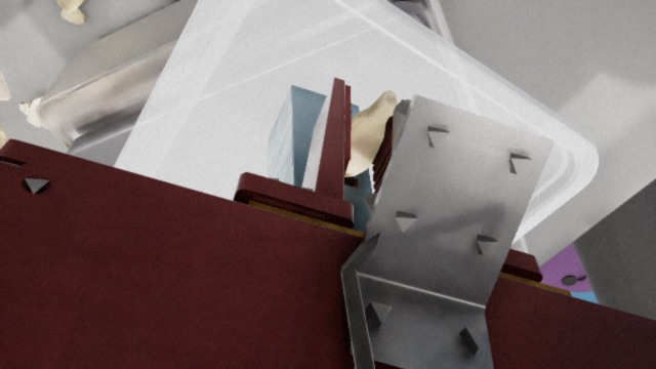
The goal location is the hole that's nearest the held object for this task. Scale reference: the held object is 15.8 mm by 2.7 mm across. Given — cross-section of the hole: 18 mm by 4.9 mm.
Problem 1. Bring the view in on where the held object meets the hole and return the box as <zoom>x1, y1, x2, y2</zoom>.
<zoom>270, 50, 430, 210</zoom>
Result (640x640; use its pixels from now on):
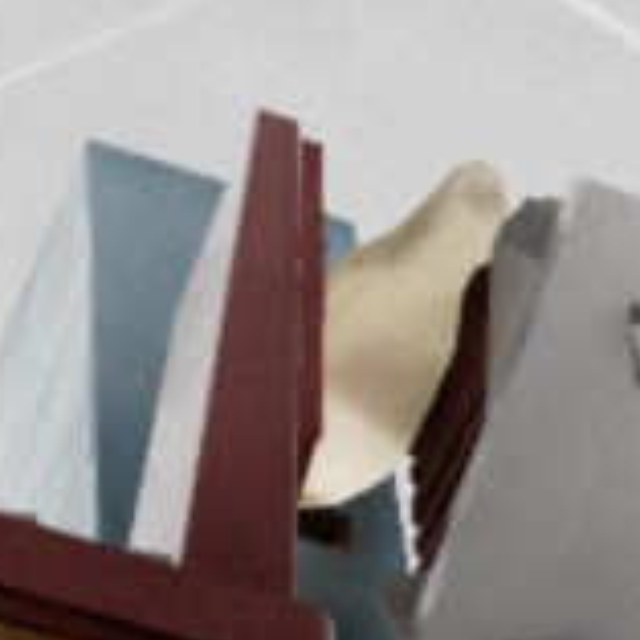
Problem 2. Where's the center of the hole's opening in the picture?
[260, 508]
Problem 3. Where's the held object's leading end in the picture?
[290, 496]
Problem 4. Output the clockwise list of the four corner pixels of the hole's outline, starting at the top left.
[164, 464], [349, 515], [354, 552], [166, 501]
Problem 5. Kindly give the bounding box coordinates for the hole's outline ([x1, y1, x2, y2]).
[164, 464, 354, 552]
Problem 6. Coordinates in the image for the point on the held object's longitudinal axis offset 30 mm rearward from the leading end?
[457, 219]
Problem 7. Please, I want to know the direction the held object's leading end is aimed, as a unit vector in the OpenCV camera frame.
[-0.45, 0.74, 0.50]
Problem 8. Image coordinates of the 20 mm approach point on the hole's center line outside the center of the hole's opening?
[355, 340]
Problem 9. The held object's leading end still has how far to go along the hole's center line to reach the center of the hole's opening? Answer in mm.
1.6 mm
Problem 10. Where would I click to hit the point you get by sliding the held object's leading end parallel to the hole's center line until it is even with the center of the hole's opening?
[282, 508]
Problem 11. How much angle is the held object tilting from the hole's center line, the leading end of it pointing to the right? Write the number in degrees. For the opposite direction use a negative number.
-1
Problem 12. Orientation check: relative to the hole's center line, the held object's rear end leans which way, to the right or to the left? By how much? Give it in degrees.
Right, 1 deg
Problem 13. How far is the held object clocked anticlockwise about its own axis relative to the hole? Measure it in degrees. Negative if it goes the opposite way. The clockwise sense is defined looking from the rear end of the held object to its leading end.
5
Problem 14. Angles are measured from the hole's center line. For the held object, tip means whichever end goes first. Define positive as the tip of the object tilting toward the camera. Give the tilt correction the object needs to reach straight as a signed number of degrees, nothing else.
-8
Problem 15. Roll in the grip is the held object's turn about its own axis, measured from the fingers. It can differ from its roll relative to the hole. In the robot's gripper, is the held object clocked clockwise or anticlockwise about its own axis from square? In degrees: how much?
Anticlockwise, 12 deg
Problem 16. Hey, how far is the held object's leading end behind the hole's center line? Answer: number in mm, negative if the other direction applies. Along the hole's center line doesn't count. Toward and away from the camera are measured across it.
1.6
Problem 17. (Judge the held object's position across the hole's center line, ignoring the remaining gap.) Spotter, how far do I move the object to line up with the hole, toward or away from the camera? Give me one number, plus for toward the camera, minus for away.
+1.6 mm
